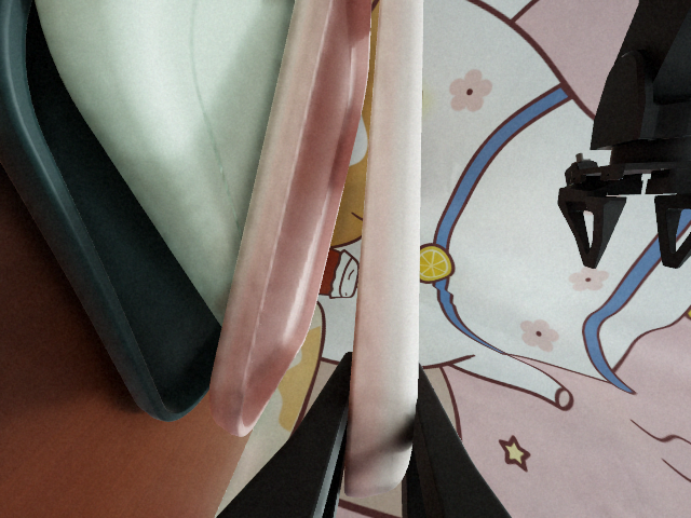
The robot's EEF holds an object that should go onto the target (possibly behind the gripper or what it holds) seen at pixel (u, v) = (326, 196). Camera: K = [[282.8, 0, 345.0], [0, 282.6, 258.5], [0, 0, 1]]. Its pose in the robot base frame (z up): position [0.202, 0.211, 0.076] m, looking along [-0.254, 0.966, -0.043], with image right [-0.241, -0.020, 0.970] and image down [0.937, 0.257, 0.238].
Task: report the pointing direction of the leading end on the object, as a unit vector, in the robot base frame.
[0.16, 0.08, -0.98]
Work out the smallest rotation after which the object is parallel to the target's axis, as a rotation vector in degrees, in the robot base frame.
[-4, 9, 0]
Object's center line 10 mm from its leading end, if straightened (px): (385, 207)
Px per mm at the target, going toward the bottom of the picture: 1.6
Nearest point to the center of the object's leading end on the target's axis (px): (367, 206)
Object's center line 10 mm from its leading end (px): (385, 204)
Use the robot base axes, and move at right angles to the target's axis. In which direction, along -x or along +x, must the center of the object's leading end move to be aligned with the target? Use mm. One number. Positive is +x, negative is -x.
-4.8
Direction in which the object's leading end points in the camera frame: [-0.99, -0.07, 0.08]
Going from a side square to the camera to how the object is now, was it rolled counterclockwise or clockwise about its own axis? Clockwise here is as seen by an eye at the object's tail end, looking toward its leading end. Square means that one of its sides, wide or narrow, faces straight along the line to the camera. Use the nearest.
Clockwise
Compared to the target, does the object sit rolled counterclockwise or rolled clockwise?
Clockwise
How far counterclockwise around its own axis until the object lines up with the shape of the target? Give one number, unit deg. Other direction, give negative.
19.6
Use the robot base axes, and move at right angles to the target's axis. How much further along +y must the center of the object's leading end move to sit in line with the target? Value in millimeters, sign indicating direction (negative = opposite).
13.6
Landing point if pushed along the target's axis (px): (323, 192)
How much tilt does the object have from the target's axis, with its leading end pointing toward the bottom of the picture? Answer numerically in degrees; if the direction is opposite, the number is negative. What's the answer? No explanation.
10.0
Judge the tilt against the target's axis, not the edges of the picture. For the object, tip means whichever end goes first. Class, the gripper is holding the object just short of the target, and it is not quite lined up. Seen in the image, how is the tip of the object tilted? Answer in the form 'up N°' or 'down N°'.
down 10.0°
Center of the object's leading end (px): (368, 203)
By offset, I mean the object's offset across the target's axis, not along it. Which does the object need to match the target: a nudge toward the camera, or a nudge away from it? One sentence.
It needs a nudge away from the camera.
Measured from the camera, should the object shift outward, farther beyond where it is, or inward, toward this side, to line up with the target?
Outward
